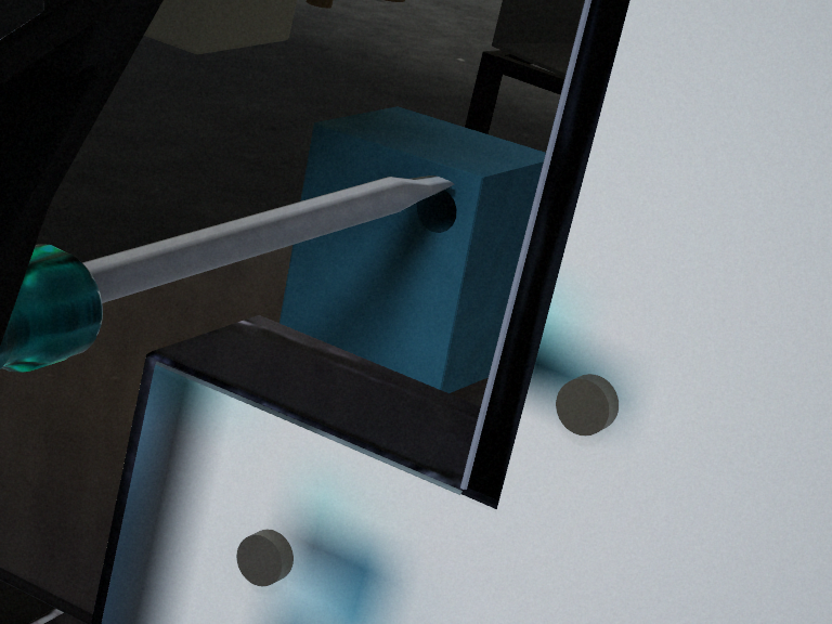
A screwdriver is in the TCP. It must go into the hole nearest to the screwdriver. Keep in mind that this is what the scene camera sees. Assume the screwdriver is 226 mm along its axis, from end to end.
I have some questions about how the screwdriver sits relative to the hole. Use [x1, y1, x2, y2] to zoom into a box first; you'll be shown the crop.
[340, 60, 530, 250]
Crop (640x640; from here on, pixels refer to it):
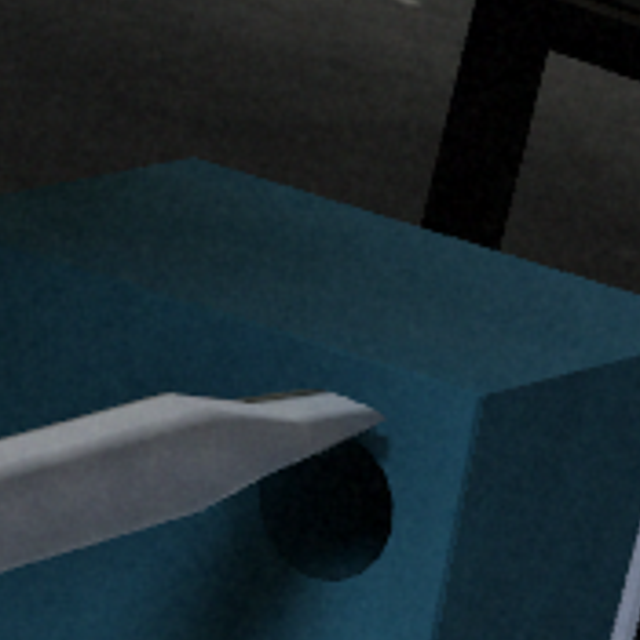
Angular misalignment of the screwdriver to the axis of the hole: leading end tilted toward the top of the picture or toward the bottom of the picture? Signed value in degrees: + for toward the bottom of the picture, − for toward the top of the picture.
0
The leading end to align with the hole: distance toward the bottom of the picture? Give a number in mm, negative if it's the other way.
5.8
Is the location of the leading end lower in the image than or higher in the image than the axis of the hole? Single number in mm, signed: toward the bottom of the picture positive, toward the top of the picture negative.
-5.8
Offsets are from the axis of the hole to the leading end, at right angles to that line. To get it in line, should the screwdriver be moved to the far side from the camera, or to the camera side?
To the far side from the camera, 5.4 mm.
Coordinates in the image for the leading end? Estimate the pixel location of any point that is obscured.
(347, 404)
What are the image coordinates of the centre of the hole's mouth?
(324, 504)
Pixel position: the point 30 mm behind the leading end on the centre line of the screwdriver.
(102, 468)
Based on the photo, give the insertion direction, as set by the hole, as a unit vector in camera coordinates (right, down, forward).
[0.50, -0.17, 0.85]
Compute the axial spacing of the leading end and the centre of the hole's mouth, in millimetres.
3.1 mm
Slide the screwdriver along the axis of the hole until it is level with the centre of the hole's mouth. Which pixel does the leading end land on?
(371, 398)
